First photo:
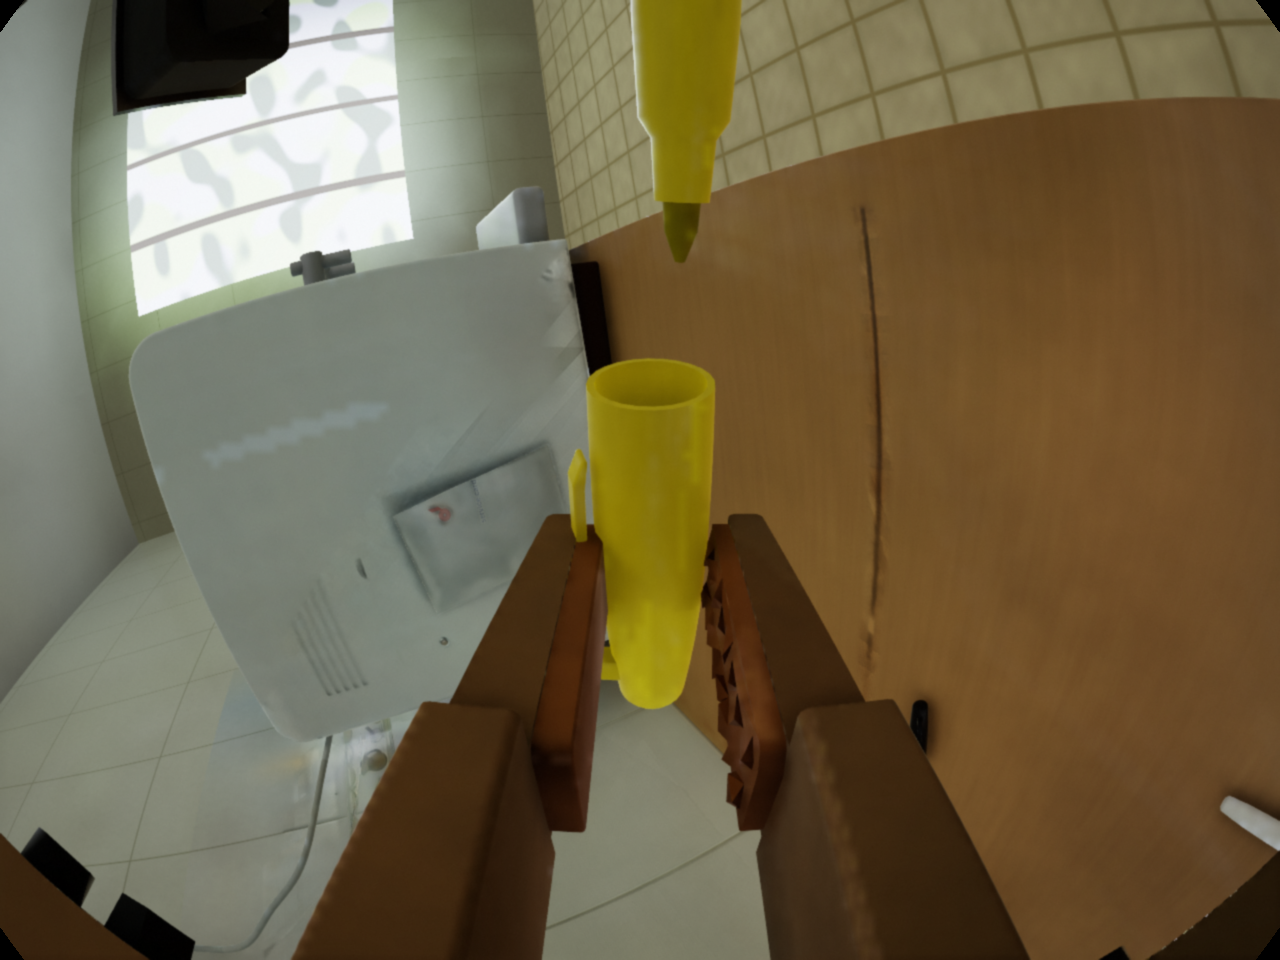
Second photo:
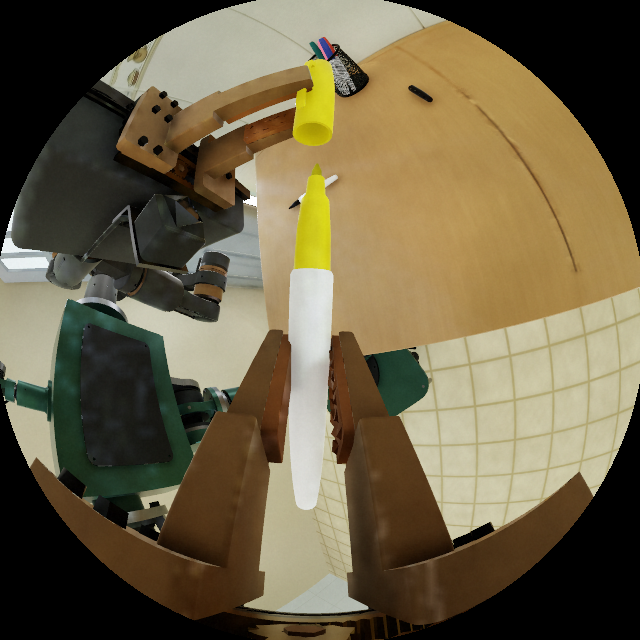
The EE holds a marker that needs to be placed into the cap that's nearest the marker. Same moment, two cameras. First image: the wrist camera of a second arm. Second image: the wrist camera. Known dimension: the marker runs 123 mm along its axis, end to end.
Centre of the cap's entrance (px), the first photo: (650,381)
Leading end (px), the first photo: (679,261)
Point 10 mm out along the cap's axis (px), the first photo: (649,286)
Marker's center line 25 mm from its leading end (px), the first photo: (686,9)
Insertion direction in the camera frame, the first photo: [0.02, 0.83, 0.56]
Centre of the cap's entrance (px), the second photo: (312,134)
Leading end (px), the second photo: (317,164)
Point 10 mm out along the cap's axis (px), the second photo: (310,154)
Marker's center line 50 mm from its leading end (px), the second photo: (310,321)
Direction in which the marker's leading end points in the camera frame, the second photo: [0.04, -1.00, -0.07]
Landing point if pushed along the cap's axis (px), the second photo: (319,138)
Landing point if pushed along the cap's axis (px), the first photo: (678,375)
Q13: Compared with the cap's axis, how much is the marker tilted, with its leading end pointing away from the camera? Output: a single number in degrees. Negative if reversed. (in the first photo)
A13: 0
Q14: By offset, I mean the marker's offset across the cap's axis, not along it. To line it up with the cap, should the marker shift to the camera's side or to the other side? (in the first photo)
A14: the camera's side
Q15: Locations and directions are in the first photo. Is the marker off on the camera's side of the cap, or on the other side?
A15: the other side
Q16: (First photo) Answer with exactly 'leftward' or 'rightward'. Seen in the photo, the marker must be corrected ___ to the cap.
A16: leftward
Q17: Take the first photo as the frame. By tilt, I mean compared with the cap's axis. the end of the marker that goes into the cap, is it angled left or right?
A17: left
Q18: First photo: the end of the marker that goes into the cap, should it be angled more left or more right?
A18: right
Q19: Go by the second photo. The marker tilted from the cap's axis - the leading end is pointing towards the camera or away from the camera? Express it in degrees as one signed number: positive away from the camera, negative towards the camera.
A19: -1
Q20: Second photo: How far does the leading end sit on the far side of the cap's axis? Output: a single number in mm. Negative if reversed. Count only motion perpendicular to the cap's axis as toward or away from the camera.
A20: 2.3
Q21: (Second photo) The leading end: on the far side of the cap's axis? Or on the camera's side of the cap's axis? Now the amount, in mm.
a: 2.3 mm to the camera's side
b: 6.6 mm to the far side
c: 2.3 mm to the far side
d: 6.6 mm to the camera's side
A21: c
